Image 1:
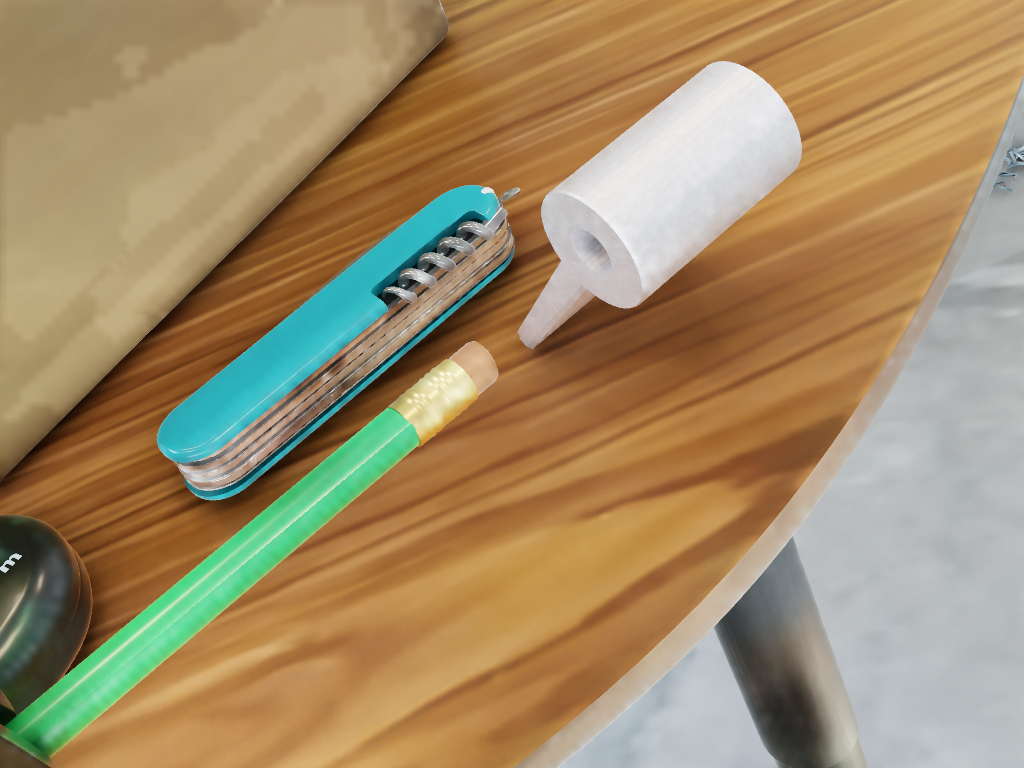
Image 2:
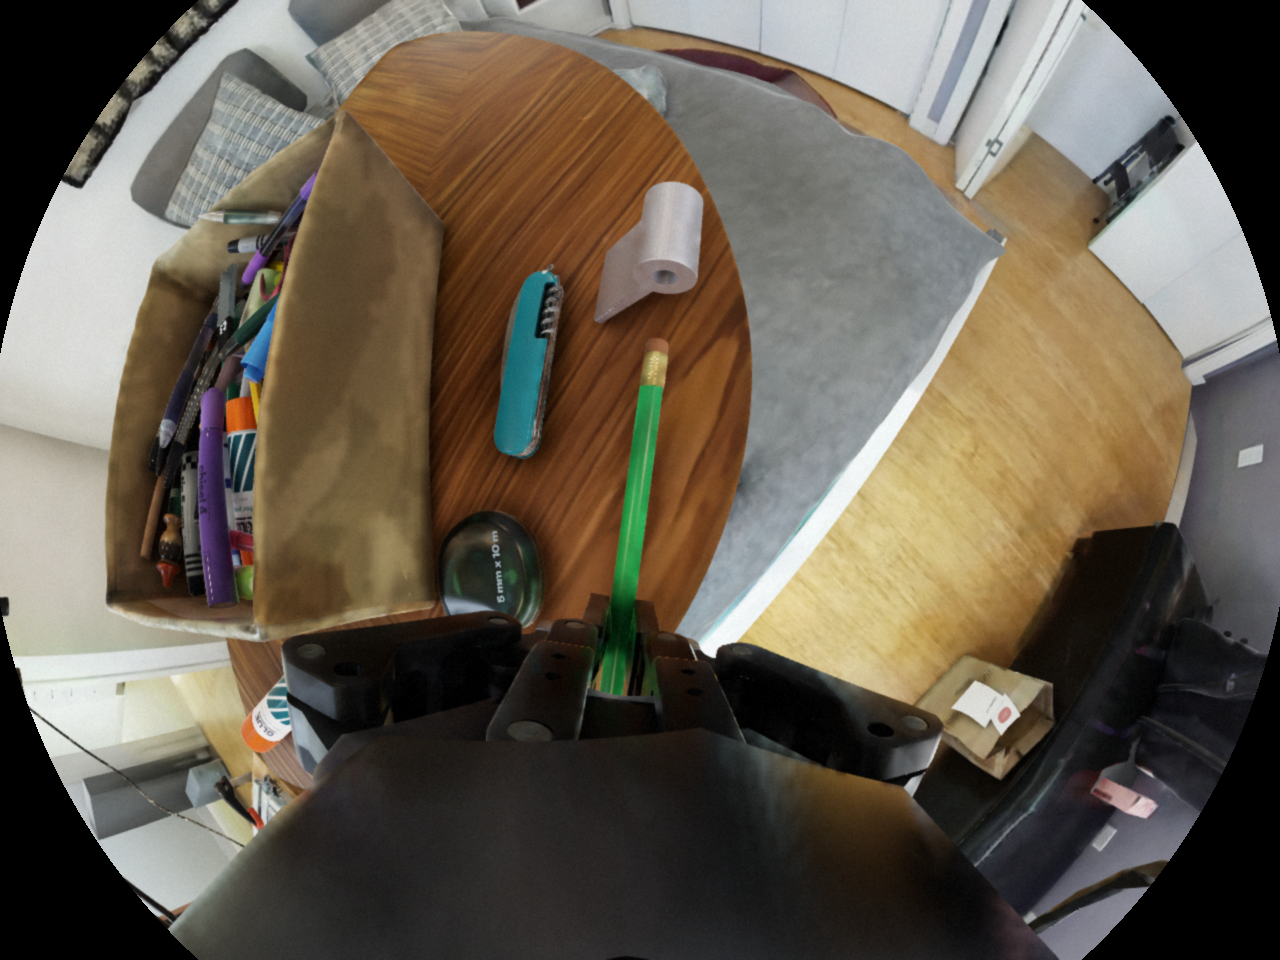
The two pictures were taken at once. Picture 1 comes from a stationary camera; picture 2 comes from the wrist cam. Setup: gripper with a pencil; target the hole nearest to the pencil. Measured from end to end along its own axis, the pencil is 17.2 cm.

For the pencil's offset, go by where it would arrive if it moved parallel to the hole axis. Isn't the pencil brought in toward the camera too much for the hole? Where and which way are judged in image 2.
No
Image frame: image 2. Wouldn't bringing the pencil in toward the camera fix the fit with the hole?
Yes
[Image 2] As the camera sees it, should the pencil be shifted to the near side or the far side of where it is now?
the near side
